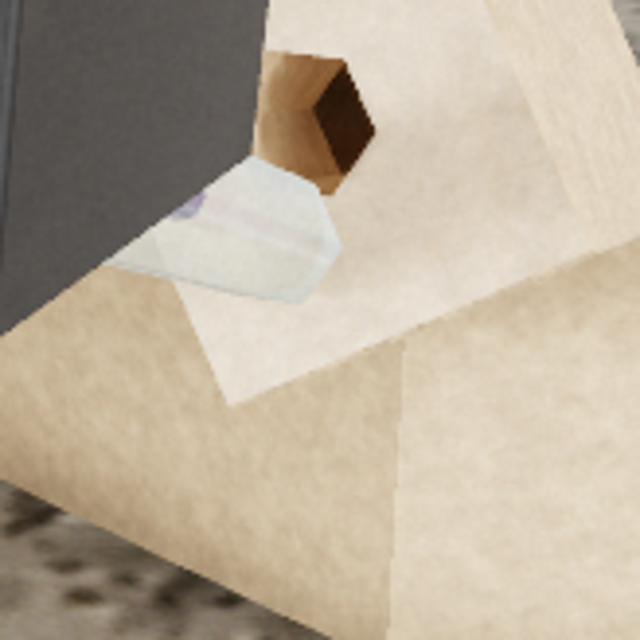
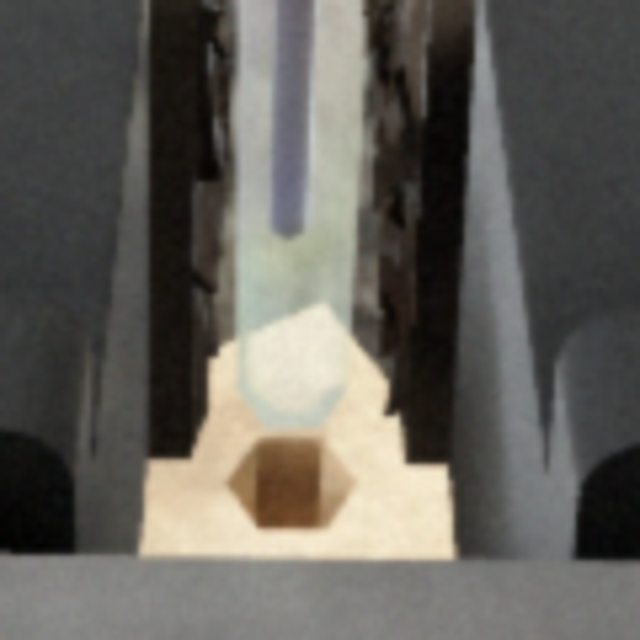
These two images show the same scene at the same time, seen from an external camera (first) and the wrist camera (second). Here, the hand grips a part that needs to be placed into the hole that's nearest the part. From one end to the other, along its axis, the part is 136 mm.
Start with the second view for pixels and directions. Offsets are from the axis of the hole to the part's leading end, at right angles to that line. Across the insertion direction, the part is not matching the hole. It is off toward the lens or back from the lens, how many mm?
Back from the lens, 6.8 mm.

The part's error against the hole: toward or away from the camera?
Away

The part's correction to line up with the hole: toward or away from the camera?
Toward

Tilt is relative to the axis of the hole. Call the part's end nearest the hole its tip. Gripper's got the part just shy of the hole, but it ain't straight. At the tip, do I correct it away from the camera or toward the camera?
Toward

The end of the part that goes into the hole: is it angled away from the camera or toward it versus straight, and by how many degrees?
Away from the camera, 9°
